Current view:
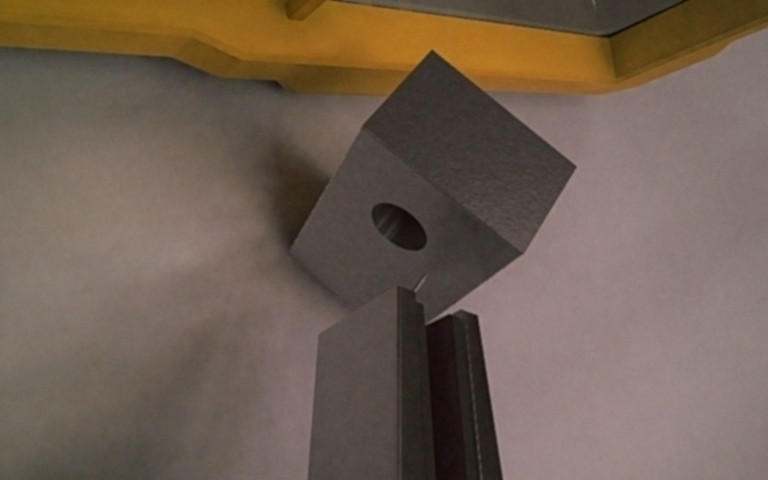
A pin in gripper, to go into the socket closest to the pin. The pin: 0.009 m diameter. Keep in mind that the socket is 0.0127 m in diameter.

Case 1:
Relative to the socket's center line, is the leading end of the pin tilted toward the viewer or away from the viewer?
toward

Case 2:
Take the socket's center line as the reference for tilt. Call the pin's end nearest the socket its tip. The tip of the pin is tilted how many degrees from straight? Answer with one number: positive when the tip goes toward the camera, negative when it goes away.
+4°

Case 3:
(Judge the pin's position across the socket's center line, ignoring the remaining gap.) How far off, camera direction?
5.9 mm too far from the camera.

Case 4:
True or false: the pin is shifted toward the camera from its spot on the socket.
False

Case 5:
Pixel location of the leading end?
(428, 271)

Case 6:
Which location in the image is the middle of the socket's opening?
(398, 227)

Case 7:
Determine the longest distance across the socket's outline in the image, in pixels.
65

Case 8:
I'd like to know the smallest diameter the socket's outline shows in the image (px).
35

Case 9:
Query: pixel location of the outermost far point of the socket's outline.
(389, 241)

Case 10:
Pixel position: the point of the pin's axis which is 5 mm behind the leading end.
(415, 289)

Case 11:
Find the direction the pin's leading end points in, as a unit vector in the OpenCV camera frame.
[0.55, -0.70, 0.45]

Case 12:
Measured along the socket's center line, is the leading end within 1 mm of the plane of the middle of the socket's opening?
yes

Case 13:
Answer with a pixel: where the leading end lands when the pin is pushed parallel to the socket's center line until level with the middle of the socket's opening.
(429, 269)

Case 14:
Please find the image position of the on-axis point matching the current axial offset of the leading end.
(397, 228)
